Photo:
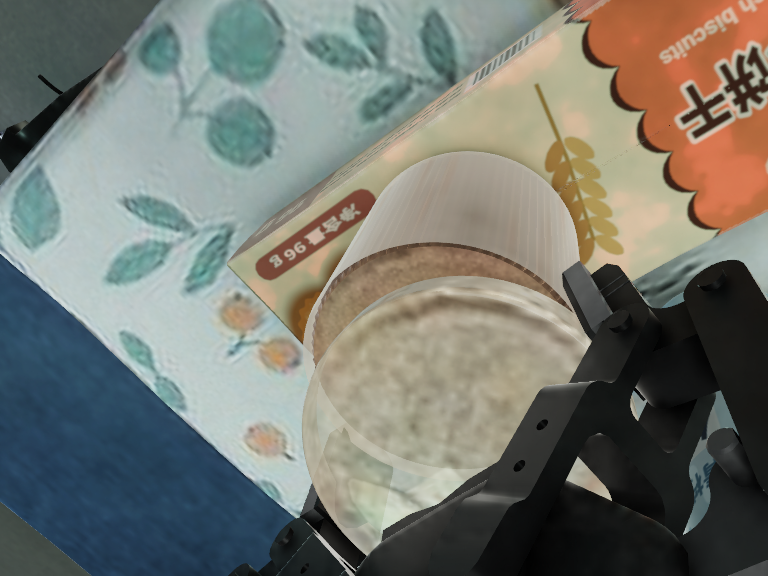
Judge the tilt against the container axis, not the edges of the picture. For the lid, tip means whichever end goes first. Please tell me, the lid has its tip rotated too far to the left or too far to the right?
Too far to the right.

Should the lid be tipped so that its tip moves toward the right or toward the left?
Its tip should move toward the left.

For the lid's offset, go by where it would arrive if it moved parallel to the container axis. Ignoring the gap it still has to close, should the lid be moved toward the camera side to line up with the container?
Yes

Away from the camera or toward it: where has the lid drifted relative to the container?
Away from it

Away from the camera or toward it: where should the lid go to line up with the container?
Toward it

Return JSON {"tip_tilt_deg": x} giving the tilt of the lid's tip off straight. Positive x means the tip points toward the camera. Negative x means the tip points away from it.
{"tip_tilt_deg": -13}

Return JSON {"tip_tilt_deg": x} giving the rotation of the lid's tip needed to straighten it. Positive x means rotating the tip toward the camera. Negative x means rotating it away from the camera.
{"tip_tilt_deg": 13}

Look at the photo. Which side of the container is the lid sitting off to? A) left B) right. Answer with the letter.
B

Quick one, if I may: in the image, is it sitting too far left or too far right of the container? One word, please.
right
